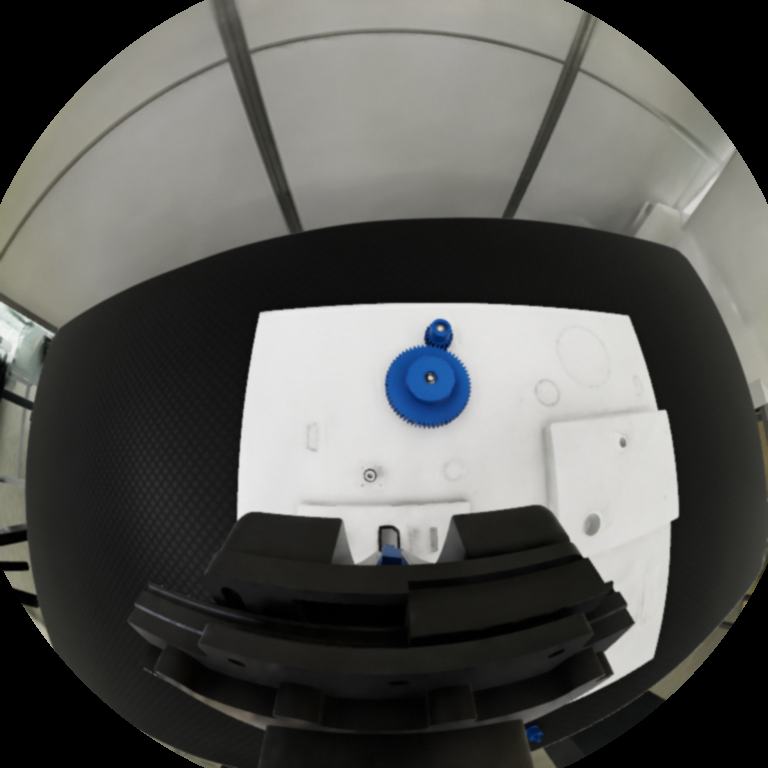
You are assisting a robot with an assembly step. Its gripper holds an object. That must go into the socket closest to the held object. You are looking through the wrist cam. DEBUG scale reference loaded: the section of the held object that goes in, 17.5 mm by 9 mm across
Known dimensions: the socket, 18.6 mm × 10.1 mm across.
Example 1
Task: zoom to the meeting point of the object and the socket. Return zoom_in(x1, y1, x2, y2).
zoom_in(350, 520, 450, 620)
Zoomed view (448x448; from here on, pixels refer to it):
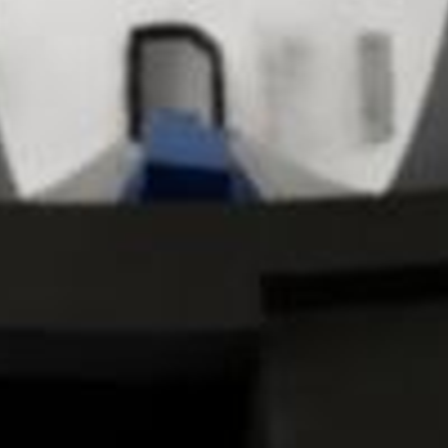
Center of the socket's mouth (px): [177, 99]
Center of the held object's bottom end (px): [180, 170]
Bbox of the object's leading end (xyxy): [139, 107, 220, 227]
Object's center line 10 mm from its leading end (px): [181, 197]
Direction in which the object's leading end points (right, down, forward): [0.01, 0.22, 0.98]
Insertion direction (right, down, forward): [0.02, 0.35, 0.94]

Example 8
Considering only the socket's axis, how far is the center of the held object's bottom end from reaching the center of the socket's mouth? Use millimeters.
Can't tell exactly when looking along the axis: probably 0 to 21 mm. A side view would settle it.
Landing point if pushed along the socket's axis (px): [181, 144]
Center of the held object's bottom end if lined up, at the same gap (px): [177, 122]
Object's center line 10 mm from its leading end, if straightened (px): [180, 188]

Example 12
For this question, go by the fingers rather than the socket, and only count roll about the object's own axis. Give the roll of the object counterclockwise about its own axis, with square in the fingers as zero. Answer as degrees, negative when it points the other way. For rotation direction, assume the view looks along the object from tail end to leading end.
-8

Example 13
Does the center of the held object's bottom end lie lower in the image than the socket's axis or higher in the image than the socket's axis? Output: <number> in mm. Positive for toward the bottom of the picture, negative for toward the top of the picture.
6.9

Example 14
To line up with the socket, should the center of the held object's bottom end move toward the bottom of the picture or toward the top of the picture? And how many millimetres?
Up, 6.9 mm

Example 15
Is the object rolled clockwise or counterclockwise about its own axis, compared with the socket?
Clockwise

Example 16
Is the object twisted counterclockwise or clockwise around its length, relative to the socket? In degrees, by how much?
Clockwise, 9°
